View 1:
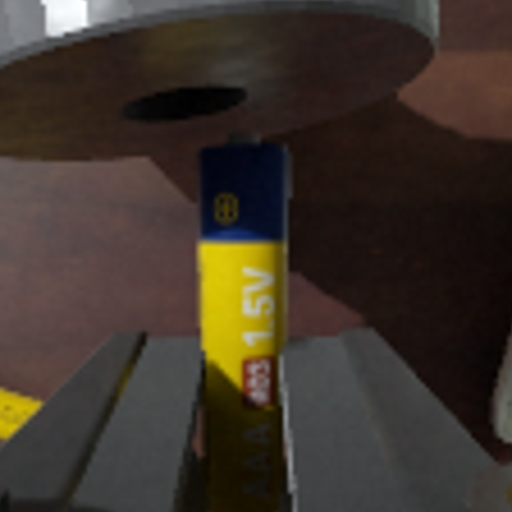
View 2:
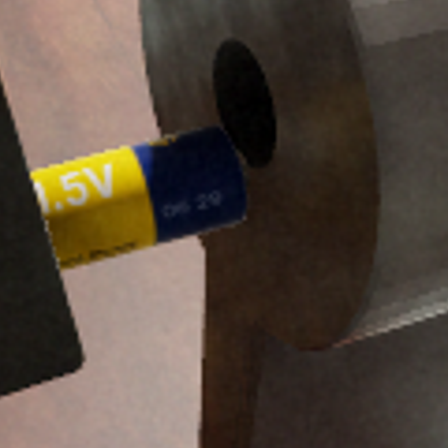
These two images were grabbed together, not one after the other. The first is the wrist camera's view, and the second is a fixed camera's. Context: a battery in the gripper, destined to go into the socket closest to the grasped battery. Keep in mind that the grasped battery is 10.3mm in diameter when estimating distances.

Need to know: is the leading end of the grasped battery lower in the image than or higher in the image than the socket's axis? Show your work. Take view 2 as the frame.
Leading end at (244, 168), socket at (243, 103)
Gap along the axis ≈ 2.9 mm
Pushed straight in, it lands at (269, 162)
Its miss has a component of 63.0 px toward the bottom of the picture
Scale that way ≈ 9.83 px/mm
Offset = 63.0 / 9.83 = 6.4 mm
Answer: Lower

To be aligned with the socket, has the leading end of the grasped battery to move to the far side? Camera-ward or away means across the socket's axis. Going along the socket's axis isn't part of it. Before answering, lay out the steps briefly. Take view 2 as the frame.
View 2: leading end at (244, 168), socket at (243, 103)
View 1: leading end at (243, 132), socket at (183, 105)
Let g be the gap along the axis, d the offset away from view 2's camera, and s the offset downward in view 2
s ≈ 6.4 mm
In view 2 it looks 1.5 mm out along the axis: 0.91 g + 0.42 d - 0.01 s = 1.5
In view 1 it looks 6.1 mm across the axis (right is positive): -0.76 d + 0.65 s = 6.1
Solving: g = 2.9 mm, d = -2.6 mm
Answer: Yes

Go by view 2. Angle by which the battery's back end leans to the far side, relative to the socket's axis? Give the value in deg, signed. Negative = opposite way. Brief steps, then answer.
If it were straight, the battery would be seen about 66° from end-on
It's seen about 76° from end-on
Its back end leans 76 - 66 = 10° to the far side, so its leading end points to the near side
Answer: 10
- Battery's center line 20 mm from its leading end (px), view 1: (243, 319)
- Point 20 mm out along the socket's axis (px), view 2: (65, 147)
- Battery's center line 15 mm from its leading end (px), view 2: (103, 206)
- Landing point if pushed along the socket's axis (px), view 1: (239, 103)

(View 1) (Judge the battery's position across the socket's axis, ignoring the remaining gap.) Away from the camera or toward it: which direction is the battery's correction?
Toward the camera.

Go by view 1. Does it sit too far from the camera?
Yes.

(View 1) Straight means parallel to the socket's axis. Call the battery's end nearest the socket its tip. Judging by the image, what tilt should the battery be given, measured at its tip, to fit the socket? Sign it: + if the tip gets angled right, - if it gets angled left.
-7°

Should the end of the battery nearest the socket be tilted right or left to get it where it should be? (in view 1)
left
